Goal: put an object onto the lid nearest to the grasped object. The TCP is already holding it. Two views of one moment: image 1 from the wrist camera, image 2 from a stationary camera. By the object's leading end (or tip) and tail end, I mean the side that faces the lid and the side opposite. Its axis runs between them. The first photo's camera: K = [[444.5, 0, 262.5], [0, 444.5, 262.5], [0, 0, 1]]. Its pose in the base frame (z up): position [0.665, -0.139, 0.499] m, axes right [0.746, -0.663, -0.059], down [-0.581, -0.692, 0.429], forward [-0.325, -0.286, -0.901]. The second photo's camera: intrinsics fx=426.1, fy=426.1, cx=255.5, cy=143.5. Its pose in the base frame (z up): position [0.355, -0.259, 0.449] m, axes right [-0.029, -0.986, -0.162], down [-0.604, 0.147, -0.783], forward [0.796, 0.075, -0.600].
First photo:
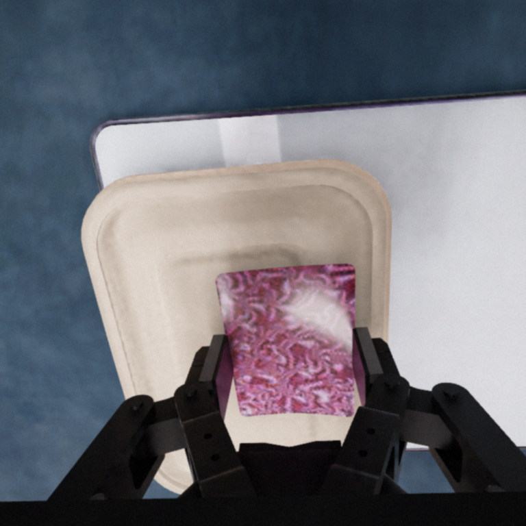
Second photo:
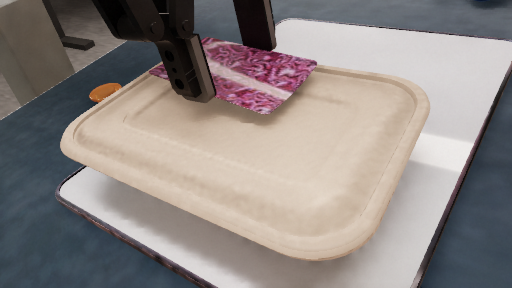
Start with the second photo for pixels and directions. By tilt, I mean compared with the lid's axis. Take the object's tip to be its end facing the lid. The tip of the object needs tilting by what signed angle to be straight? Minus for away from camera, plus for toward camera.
+3°

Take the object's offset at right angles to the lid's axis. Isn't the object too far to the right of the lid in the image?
Yes

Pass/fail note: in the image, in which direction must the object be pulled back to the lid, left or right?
Left

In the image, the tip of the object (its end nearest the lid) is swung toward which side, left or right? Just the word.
left

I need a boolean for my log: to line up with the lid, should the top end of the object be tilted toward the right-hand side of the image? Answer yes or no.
no

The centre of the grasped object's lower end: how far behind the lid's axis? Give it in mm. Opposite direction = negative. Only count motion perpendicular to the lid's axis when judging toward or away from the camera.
31.2

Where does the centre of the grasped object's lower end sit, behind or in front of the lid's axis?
Behind
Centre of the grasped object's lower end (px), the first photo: (294, 347)
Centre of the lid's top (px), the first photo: (245, 366)
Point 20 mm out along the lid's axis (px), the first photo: (241, 394)
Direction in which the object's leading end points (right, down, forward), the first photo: [0.03, -0.52, 0.85]
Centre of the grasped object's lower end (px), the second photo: (234, 71)
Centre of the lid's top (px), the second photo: (236, 115)
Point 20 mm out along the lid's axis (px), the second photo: (229, 84)
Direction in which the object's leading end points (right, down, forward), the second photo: [0.07, 0.76, 0.64]
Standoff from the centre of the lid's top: 11.0 mm
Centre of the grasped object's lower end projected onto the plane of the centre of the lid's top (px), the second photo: (237, 87)
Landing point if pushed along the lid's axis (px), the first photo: (294, 333)

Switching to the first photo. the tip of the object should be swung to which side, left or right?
right

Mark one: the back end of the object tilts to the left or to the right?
right

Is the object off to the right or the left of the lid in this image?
The right

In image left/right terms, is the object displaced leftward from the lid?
No
